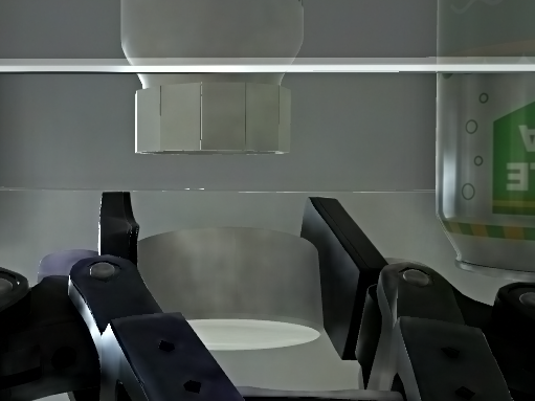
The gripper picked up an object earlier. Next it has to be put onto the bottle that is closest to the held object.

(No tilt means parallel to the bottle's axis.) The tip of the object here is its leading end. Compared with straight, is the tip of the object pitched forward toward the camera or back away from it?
The tip is pitched back away from the camera.

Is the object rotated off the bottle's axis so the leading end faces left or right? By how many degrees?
Left, 2.5°

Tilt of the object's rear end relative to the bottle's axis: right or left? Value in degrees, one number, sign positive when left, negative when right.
-2.5

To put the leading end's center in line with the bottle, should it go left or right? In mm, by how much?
Left, 2 mm

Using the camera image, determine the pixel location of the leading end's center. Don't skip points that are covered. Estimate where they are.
(218, 255)

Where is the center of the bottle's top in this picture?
(210, 153)

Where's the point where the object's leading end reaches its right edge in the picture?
(317, 254)

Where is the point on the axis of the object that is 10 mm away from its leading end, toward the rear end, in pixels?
(220, 298)

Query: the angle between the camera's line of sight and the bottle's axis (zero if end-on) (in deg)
88.8°

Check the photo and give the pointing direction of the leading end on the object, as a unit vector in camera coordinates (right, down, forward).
[0.03, -0.93, 0.37]

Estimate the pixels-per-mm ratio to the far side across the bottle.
0.1

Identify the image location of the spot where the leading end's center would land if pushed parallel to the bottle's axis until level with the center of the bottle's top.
(219, 152)
